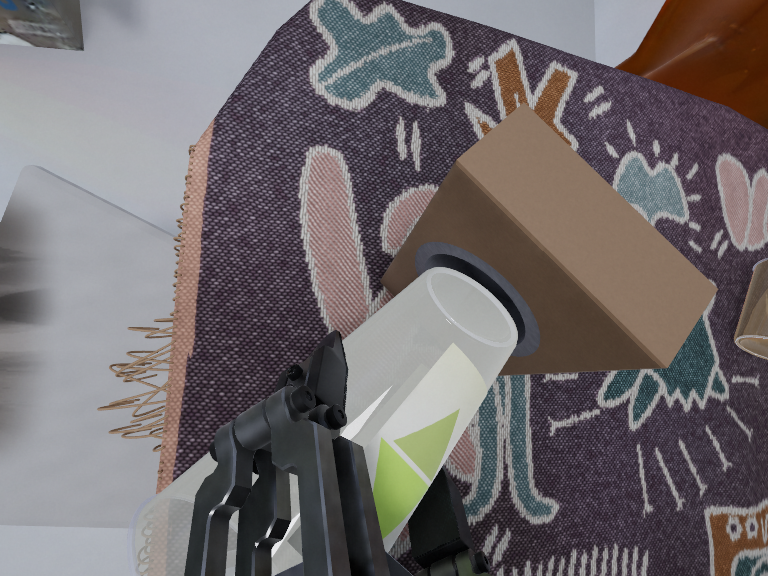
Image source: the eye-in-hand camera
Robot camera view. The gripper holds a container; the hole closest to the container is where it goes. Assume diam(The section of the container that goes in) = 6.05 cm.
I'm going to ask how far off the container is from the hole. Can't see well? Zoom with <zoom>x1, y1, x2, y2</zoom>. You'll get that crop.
<zoom>290, 220, 600, 530</zoom>
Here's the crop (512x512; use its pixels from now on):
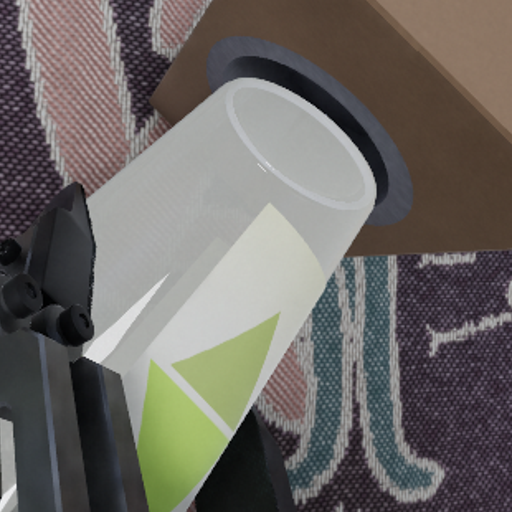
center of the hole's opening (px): x=298, y=135
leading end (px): x=295, y=139
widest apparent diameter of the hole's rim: 207 px
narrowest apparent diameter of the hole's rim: 90 px
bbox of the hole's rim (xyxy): [222, 56, 388, 208]
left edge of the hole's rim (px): x=224, y=69
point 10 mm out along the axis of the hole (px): x=277, y=157
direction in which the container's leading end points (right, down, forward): [0.66, -0.69, 0.31]
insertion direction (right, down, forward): [0.70, -0.65, 0.31]
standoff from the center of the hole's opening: 3.3 mm
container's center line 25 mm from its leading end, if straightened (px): x=240, y=197
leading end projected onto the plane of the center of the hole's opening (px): x=302, y=132
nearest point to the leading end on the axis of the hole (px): x=291, y=142
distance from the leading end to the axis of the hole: 3.0 mm
